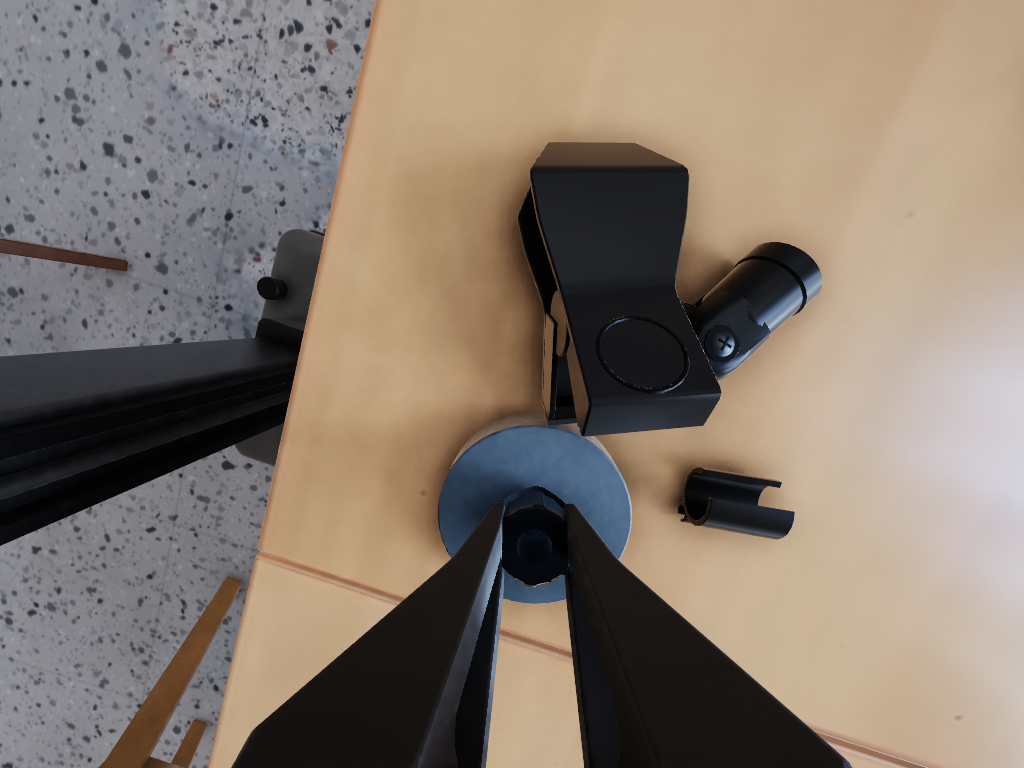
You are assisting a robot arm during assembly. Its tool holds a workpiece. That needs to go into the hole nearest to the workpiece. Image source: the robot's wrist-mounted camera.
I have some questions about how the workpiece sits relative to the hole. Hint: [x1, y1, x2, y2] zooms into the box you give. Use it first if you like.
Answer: [440, 430, 600, 590]
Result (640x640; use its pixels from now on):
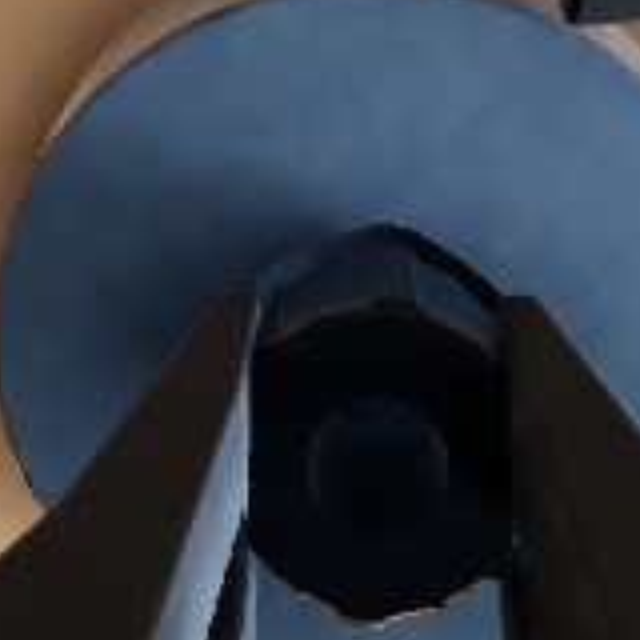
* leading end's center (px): (377, 380)
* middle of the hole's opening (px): (375, 357)
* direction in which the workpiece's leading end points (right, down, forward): [0.06, 0.01, 1.00]
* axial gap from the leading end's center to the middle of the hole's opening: 6.7 mm
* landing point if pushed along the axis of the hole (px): (376, 335)

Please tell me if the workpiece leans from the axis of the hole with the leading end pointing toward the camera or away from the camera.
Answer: away

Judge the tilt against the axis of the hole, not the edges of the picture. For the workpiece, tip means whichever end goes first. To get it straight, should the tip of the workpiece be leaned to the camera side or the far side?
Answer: Lean it 11° to the camera side.

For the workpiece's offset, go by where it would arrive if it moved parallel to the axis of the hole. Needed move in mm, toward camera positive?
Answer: -1.9 mm

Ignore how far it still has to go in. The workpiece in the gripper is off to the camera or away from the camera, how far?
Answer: To the camera, 1.9 mm.
